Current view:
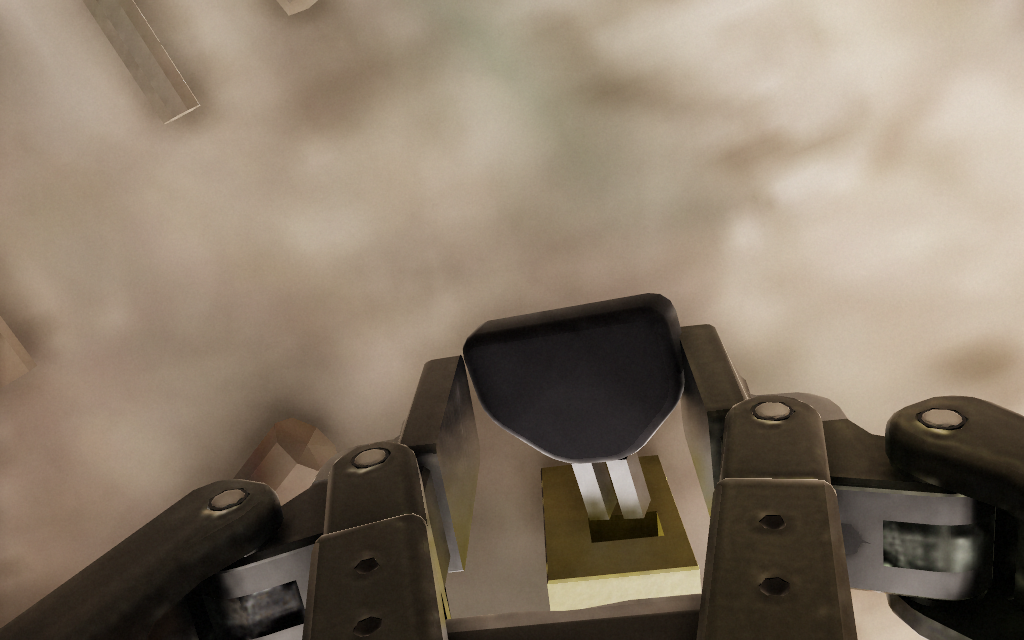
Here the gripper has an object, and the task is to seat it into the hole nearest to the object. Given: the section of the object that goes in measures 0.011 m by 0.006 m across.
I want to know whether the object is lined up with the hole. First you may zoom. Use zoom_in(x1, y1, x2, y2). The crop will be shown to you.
zoom_in(470, 330, 730, 590)
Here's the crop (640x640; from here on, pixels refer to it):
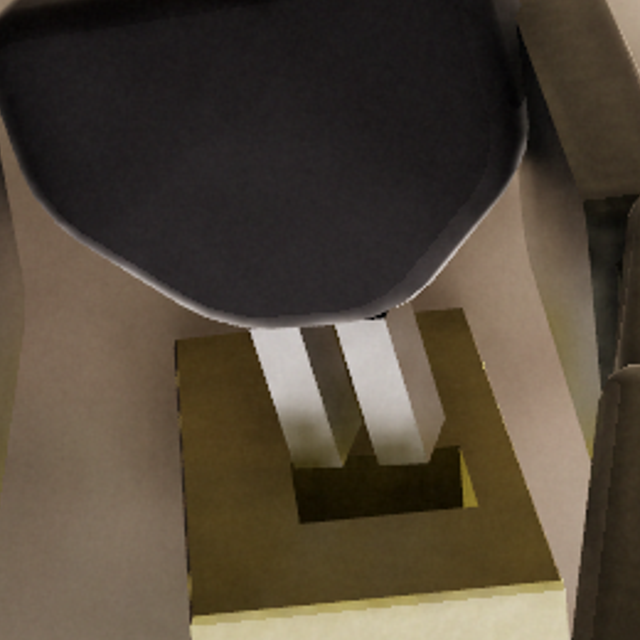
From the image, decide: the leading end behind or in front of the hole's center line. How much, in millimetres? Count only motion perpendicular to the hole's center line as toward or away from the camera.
Behind, 1.8 mm
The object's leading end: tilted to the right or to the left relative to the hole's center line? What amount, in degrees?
Right, 11°
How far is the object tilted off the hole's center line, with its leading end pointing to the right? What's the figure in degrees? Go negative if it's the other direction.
+11
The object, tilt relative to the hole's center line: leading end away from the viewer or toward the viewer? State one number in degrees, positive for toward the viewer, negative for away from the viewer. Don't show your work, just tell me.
-1
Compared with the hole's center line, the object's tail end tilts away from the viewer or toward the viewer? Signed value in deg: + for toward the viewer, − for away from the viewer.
+1
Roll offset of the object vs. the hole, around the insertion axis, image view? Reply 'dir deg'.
cw 22
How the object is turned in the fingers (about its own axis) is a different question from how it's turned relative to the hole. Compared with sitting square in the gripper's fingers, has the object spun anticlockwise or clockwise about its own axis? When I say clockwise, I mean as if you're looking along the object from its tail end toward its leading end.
Clockwise
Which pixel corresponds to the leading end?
(370, 443)
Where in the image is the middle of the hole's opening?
(381, 483)
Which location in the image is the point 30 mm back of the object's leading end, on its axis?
(264, 106)
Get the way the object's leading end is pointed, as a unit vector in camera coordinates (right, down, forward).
[0.30, 0.91, 0.29]
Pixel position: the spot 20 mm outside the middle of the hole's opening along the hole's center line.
(361, 254)
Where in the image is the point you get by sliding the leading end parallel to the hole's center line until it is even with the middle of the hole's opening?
(372, 471)
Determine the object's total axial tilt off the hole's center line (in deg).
11°
